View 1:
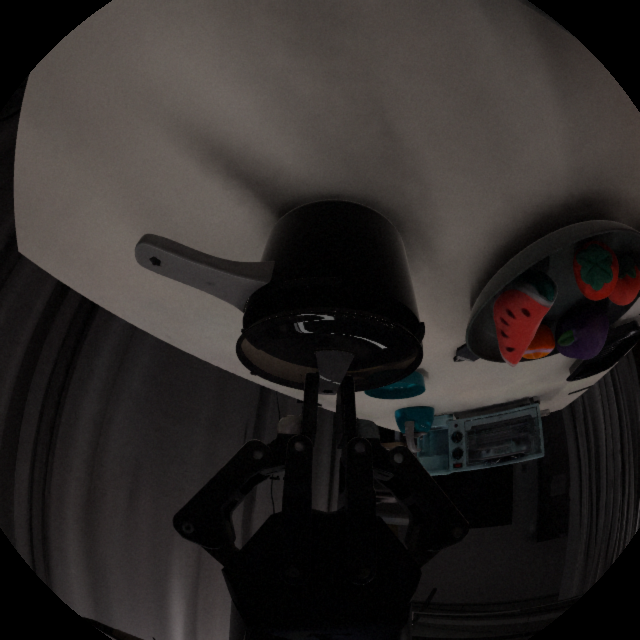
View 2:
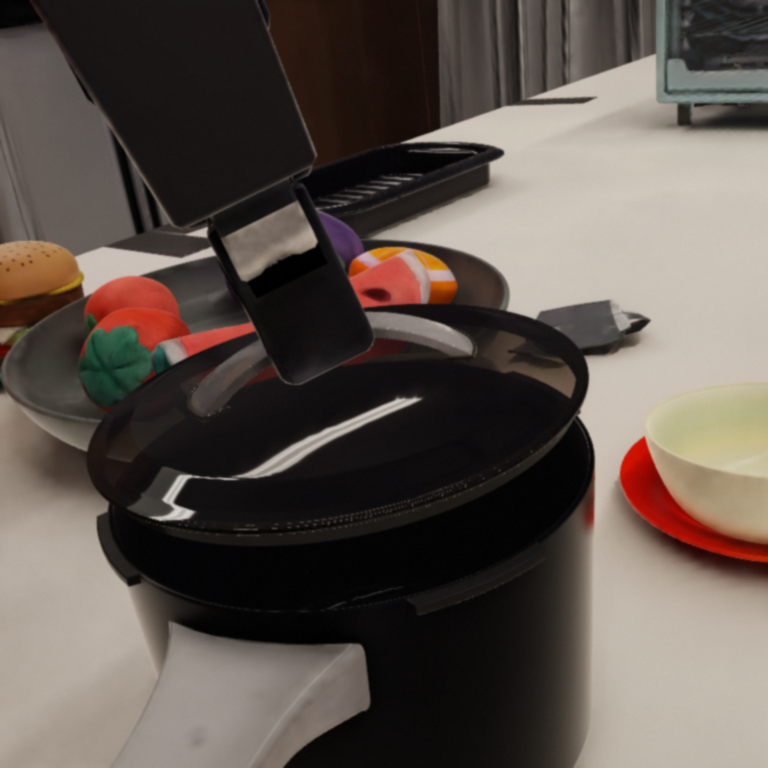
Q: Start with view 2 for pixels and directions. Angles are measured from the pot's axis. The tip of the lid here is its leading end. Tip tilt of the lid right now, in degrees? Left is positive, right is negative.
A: -2°
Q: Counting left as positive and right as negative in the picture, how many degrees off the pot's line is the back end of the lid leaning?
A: 2°
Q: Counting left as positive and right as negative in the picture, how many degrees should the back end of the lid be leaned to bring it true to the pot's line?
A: -2°
